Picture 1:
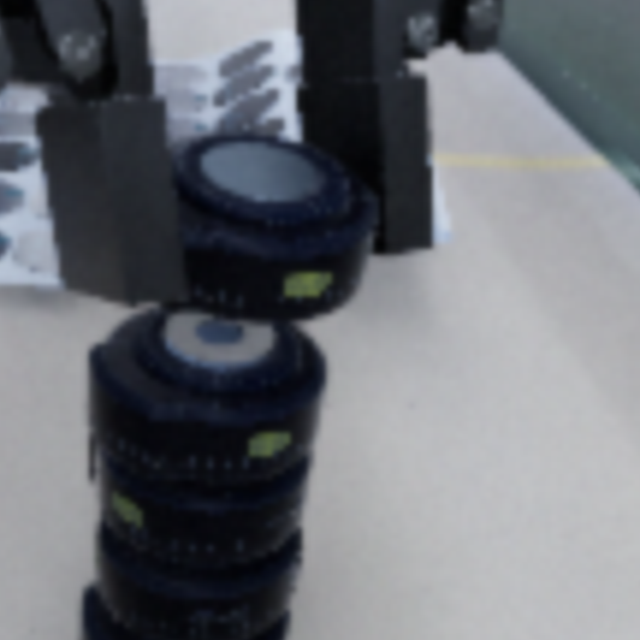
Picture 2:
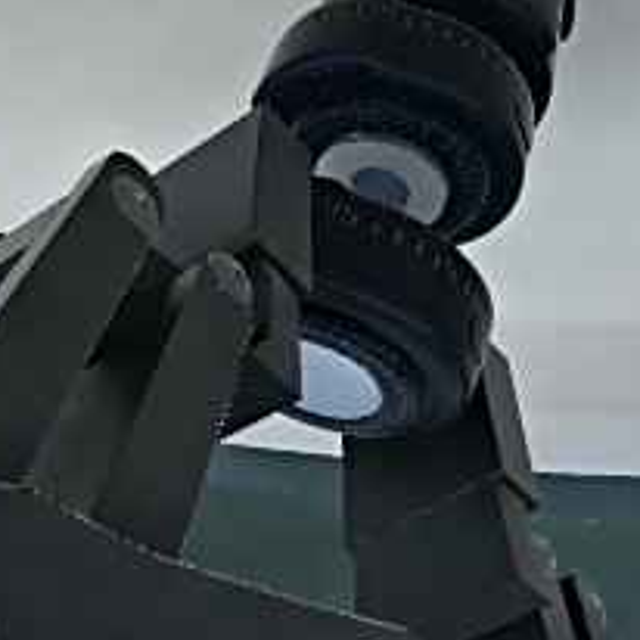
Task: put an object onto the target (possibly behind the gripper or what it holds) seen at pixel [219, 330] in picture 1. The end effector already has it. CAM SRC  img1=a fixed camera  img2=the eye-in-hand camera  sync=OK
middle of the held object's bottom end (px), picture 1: (239, 258)
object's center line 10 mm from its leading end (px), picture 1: (251, 186)
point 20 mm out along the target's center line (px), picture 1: (234, 185)
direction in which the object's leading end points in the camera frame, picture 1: [-0.17, 0.81, 0.56]
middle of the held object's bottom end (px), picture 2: (348, 276)
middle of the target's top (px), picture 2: (379, 190)
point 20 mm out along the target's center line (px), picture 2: (330, 341)
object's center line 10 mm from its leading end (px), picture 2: (314, 356)
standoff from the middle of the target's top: 11 mm
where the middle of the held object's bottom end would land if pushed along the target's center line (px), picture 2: (373, 199)
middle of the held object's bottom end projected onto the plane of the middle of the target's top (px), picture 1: (231, 334)

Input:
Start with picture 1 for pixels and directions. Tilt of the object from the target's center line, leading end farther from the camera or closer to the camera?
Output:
farther

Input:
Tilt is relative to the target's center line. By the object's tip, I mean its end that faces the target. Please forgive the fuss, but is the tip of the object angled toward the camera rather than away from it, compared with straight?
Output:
No

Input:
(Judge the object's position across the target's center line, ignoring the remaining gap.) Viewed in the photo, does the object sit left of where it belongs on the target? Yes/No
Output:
No

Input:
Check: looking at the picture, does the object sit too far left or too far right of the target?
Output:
Too far right

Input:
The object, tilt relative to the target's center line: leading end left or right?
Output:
left

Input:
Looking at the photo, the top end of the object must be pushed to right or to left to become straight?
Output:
left
